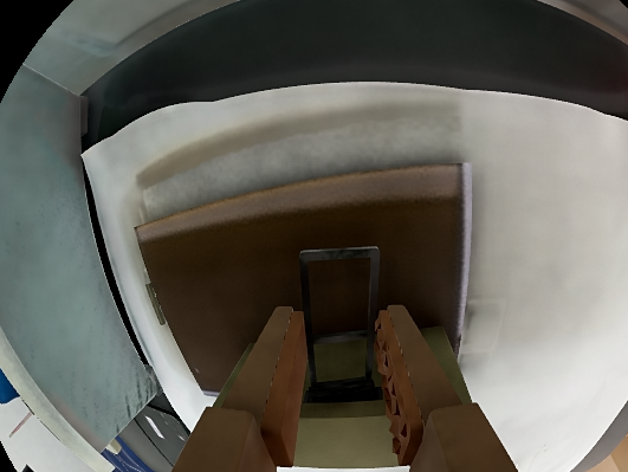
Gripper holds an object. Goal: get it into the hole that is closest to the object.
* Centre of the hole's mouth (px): (342, 395)
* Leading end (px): (341, 390)
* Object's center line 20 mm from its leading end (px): (341, 336)
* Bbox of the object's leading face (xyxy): [308, 383, 374, 397]
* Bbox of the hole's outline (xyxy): [306, 387, 378, 402]
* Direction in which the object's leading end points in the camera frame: [0.00, 0.92, 0.39]
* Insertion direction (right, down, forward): [0.16, 0.92, 0.35]
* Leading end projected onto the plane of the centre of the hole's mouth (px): (343, 395)
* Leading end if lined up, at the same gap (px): (341, 390)
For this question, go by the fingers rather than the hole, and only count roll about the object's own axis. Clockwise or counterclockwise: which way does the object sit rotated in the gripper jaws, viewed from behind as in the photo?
Counterclockwise
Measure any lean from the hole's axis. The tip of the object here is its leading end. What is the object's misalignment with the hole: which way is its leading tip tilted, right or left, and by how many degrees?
Left, 9 degrees
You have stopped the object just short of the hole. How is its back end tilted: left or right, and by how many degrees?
Right, 9°
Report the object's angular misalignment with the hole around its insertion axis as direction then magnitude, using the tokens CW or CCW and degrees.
CCW 15
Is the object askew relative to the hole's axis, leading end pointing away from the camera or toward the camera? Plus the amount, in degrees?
3° away
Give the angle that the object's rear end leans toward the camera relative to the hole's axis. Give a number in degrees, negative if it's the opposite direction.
3
